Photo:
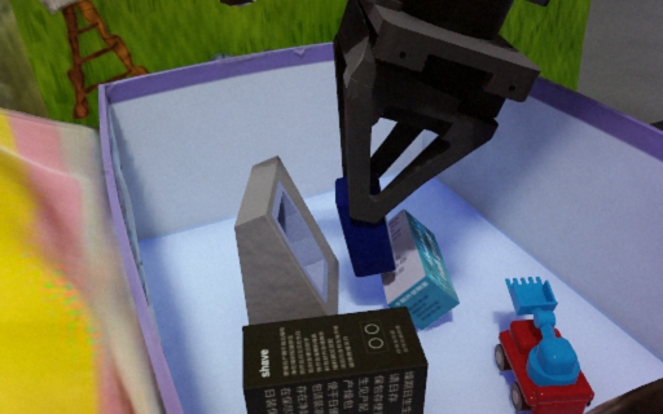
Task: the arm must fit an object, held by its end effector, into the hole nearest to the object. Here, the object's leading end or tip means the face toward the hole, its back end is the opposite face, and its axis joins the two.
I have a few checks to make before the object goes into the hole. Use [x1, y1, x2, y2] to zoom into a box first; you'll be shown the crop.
[230, 150, 440, 360]
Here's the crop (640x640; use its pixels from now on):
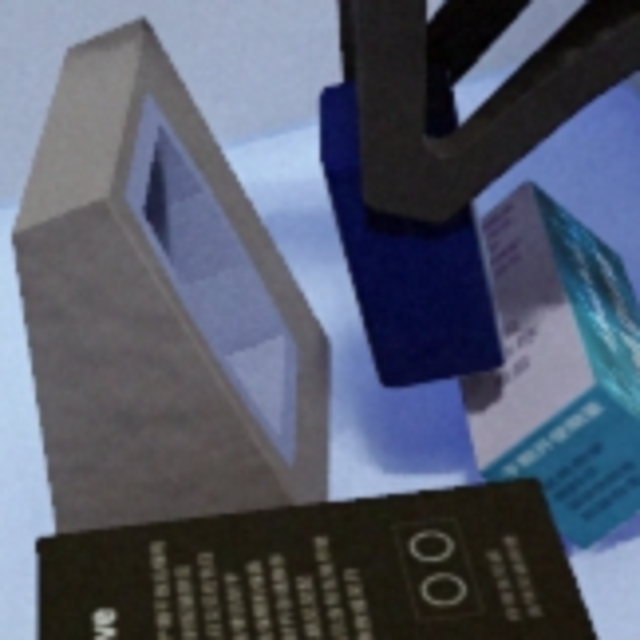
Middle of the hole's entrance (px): (220, 280)
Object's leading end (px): (348, 241)
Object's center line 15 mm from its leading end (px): (430, 225)
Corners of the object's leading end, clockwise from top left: (316, 82), (373, 298), (380, 399), (320, 173)
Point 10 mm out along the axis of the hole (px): (269, 261)
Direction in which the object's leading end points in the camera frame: [-0.97, 0.19, 0.11]
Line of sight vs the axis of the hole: 72 degrees
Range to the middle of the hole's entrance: 30.5 cm
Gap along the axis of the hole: 25 mm
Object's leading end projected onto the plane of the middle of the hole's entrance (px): (225, 287)
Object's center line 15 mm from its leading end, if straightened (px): (425, 212)
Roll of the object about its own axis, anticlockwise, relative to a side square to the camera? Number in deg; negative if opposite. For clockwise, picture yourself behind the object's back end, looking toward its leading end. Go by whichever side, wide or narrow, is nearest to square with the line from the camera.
35
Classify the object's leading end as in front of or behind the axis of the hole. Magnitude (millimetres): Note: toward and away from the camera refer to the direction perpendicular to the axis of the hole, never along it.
Hard to tell from this view: somewhere between 6 mm in front and 4 mm behind. A closer look or another angle would help.
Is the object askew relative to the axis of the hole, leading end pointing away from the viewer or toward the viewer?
Toward
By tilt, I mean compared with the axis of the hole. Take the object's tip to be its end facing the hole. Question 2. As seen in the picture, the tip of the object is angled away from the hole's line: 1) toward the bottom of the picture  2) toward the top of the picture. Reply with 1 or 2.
2
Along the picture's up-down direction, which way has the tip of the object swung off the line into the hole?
Upward
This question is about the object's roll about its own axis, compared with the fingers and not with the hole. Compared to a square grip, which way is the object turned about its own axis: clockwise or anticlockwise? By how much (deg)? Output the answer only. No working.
Clockwise, 1 degree
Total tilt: 12 degrees
